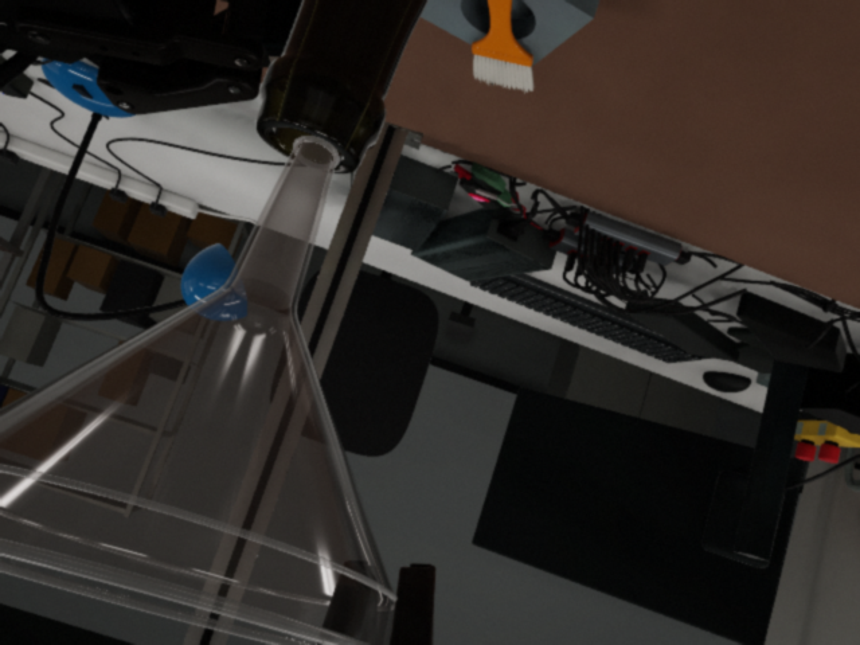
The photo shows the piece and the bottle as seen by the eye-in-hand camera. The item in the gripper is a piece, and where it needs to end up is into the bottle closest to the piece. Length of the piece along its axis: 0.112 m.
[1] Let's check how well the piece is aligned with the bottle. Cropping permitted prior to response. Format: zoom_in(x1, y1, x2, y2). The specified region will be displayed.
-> zoom_in(200, 70, 480, 350)
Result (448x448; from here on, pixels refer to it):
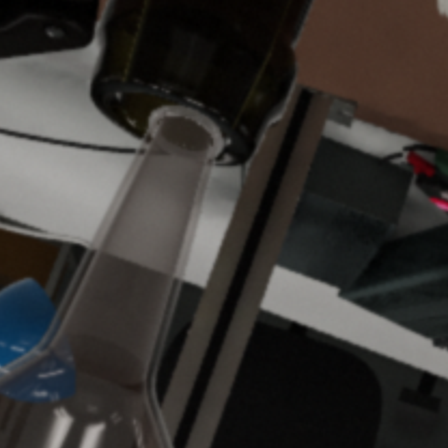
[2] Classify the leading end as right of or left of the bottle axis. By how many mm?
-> right, 2.5 mm
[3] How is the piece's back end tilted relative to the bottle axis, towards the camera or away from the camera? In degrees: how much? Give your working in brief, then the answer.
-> If it were straight, the piece would be seen about 70° from end-on
It's seen about 54° from end-on
Its back end leans 70 - 54 = 16° towards the camera, so its leading end points away from the camera
Answer: towards, 16°
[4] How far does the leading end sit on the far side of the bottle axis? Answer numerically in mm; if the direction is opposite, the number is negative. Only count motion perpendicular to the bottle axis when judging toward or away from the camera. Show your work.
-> Leading end at (187, 129), bottle at (171, 125)
Gap along the axis ≈ 2.4 mm
Pushed straight in, it lands at (192, 116)
Its miss has a component of 16.5 px towards the camera
Scale that way ≈ 2.15 px/mm
Offset = 16.5 / 2.15 = 7.7 mm
Answer: -7.7
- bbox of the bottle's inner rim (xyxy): [113, 92, 229, 155]
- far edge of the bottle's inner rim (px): (164, 144)
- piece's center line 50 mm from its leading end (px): (81, 403)
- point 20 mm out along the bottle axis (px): (129, 235)
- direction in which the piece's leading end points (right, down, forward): [0.23, -0.87, 0.44]
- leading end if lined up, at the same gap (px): (166, 138)
